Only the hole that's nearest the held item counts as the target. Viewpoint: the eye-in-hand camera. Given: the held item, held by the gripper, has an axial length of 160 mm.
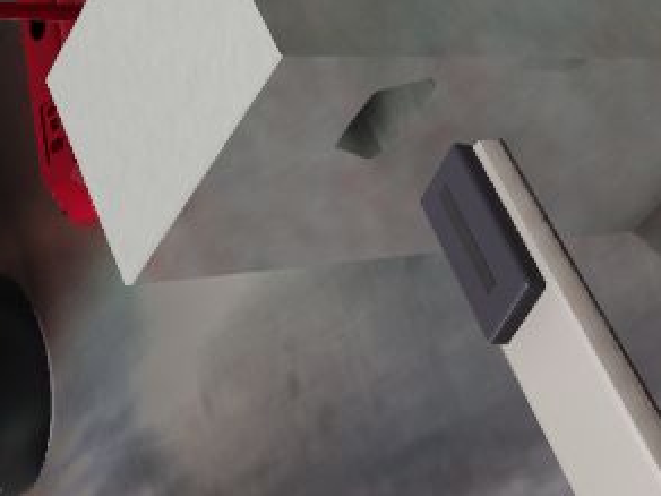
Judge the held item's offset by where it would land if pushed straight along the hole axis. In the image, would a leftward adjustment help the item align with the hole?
Yes
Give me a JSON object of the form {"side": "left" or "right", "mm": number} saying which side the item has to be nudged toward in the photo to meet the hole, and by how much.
{"side": "left", "mm": 6.0}
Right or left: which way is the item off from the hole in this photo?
It's off to the right.
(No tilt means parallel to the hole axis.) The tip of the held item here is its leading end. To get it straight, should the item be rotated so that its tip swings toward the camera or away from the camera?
Toward the camera
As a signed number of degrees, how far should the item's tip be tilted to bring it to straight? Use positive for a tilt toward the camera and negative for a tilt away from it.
+15°
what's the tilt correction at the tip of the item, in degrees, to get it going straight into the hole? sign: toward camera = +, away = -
+15°
